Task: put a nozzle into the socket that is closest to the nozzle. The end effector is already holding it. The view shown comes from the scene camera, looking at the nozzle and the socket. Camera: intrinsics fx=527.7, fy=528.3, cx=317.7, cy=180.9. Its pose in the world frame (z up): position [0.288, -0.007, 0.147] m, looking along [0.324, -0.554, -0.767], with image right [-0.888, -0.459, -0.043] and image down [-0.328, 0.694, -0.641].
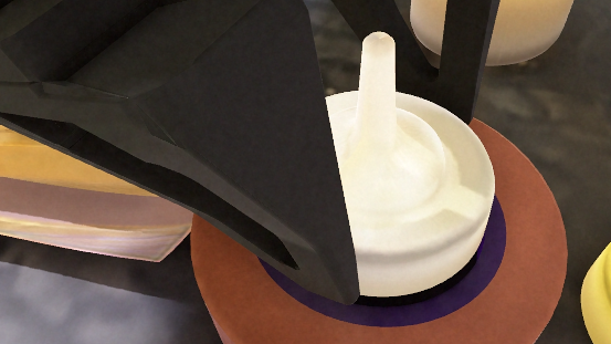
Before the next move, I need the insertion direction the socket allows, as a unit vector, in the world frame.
[0.00, 0.00, -1.00]
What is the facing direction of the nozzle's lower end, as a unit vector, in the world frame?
[0.01, -0.07, -1.00]
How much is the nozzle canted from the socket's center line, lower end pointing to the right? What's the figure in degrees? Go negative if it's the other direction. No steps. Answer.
1
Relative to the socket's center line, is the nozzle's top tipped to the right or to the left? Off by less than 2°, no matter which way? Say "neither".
neither
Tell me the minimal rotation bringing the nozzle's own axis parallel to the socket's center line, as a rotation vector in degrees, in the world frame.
[4, 1, 0]
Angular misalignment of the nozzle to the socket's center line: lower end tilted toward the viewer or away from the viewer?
Away
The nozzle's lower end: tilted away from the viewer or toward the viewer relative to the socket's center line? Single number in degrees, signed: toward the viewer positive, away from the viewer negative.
-4
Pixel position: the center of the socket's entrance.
[373, 212]
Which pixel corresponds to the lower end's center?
[373, 203]
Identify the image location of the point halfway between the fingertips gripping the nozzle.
[396, 198]
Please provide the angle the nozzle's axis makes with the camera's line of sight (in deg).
33°
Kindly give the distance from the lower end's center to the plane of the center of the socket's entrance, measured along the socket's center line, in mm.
4.2 mm
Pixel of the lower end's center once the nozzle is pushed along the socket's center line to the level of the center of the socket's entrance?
[373, 213]
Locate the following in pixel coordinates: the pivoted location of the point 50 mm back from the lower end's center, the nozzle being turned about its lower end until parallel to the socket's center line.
[383, 44]
